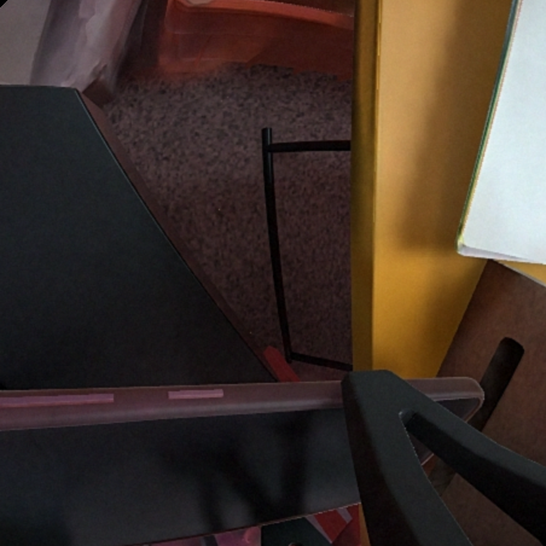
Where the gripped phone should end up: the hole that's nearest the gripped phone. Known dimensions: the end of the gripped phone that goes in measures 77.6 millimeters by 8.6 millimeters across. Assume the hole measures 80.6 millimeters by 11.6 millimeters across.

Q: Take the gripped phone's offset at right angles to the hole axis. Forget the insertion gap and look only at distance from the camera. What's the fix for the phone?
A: Move it toward the camera.
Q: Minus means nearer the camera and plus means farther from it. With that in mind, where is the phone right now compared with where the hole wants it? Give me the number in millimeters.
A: +10 mm
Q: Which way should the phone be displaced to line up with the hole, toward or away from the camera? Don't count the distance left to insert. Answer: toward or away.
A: toward
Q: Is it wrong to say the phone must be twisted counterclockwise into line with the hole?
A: No
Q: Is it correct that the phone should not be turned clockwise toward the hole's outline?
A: Yes
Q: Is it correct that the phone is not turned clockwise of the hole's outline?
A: No
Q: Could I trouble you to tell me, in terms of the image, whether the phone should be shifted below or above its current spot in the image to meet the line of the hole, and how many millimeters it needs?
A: Above, 4 mm
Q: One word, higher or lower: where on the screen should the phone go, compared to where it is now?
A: higher
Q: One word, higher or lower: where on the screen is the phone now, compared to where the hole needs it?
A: lower
